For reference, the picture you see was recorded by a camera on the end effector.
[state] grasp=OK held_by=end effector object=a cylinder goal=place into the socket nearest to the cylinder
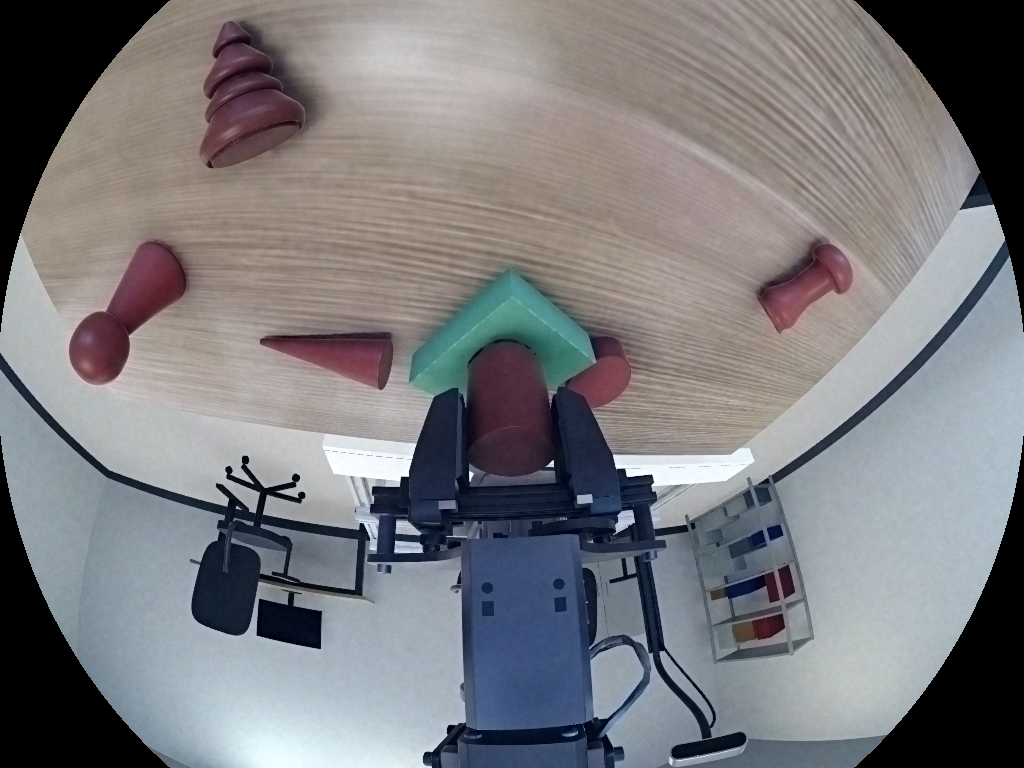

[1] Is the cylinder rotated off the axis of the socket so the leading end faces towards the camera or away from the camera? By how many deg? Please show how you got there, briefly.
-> If it were straight, the cylinder would be seen about 51° from end-on
It's seen about 50° from end-on
Its rear end leans 51 - 50 = 1° towards the camera, so its leading end points away from the camera
Final answer: away, 1°

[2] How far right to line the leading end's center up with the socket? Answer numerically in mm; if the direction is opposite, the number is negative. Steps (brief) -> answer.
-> Leading end at (507, 373), socket at (506, 371)
Gap along the axis ≈ 6.1 mm
Pushed straight in, it lands at (506, 363)
Its miss has a component of 1.2 px right
Scale that way ≈ 2.19 px/mm
Offset = 1.2 / 2.19 = 0.5 mm
Final answer: -0.5

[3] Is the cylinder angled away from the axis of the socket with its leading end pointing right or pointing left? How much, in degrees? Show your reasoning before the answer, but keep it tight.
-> Leading end at (507, 373)
30 mm back along its center line: (513, 432)
If it were straight, that would be at (512, 433)
The difference has a component of 0.7 px right
At about 2.57 px/mm, that's 0.7 / 2.57 = 0.3 mm
Its rear end leans asin(0.3 / 30) = 1° that way, so its leading end points left
Final answer: left, 1°

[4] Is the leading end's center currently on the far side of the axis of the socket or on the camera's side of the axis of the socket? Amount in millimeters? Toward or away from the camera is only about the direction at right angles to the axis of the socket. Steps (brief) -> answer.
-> Leading end at (507, 373), socket at (506, 371)
Gap along the axis ≈ 6.1 mm
Pushed straight in, it lands at (506, 363)
Its miss has a component of 8.6 px towards the camera
Scale that way ≈ 1.42 px/mm
Offset = 8.6 / 1.42 = 6.1 mm
Final answer: camera's side, 6.1 mm
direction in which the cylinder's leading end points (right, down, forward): [-0.08, -0.78, 0.62]
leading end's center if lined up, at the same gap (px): (507, 382)
